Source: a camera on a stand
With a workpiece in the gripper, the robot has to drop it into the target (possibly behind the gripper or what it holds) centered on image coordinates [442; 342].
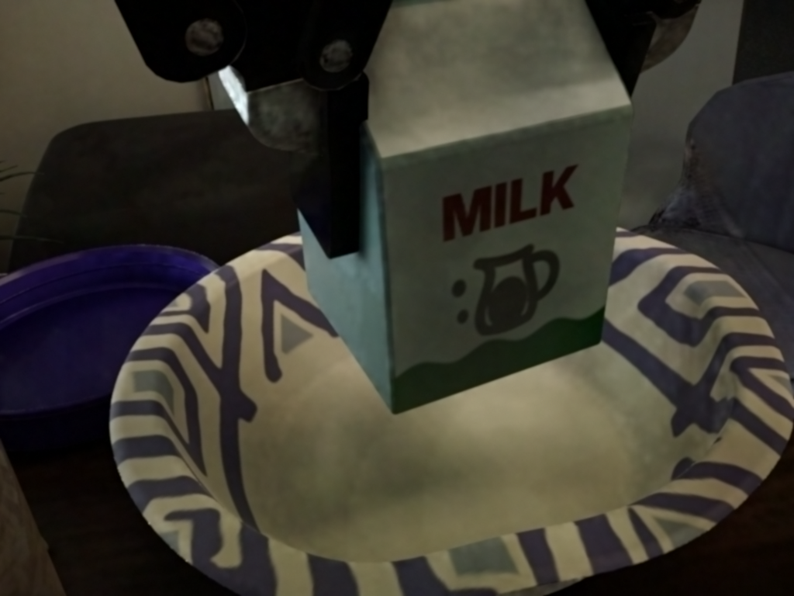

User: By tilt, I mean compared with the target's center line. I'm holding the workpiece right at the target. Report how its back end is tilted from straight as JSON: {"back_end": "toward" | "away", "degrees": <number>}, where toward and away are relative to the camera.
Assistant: {"back_end": "toward", "degrees": 3}
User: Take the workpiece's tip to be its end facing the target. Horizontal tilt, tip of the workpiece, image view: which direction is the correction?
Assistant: Right
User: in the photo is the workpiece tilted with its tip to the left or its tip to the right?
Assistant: left
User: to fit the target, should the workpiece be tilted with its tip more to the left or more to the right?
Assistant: right
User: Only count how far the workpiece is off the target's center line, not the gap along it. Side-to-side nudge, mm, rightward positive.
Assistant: -1 mm
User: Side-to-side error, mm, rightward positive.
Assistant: 1 mm
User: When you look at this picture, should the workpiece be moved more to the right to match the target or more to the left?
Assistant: left
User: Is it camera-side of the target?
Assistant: No.
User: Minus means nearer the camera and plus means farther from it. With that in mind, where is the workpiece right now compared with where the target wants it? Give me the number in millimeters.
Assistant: +2 mm
